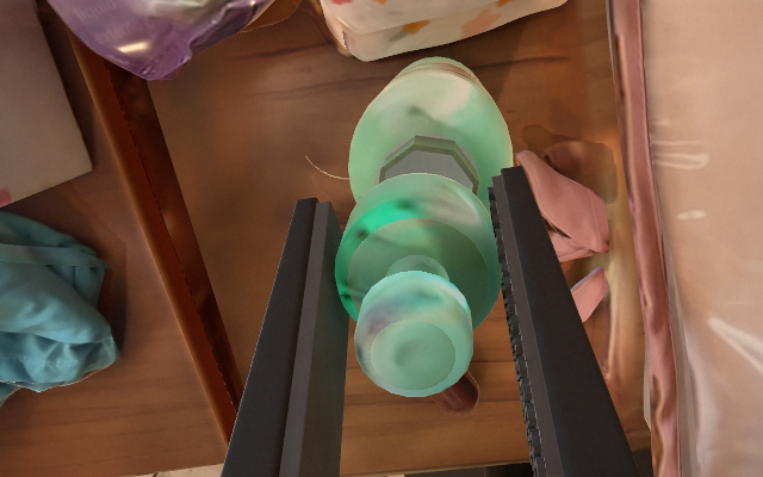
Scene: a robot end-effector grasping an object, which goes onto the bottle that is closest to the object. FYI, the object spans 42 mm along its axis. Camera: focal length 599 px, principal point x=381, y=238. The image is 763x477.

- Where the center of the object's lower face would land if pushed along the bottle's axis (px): x=424, y=207
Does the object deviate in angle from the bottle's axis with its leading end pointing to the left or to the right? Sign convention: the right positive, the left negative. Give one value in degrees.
-1.7
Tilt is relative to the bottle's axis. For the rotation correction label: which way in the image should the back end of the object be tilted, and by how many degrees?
Left, 1.7°
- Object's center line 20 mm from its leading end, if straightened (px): x=414, y=279
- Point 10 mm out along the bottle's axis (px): x=424, y=205
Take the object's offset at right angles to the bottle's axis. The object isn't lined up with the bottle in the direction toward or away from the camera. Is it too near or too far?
Too far
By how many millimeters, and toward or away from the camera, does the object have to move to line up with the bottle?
3 mm toward the camera.
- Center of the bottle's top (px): x=426, y=195
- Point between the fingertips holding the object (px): x=414, y=224
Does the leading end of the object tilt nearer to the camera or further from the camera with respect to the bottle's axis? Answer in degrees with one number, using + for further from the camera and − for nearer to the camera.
-5.2
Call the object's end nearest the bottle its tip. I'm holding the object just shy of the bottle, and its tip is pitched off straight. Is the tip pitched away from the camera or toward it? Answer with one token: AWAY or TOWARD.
TOWARD
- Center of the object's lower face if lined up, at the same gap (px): x=421, y=229
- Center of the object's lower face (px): x=419, y=243
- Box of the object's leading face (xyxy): [345, 172, 495, 308]
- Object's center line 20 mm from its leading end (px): x=416, y=287
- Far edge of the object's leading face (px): x=410, y=308
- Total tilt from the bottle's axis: 5.4 deg
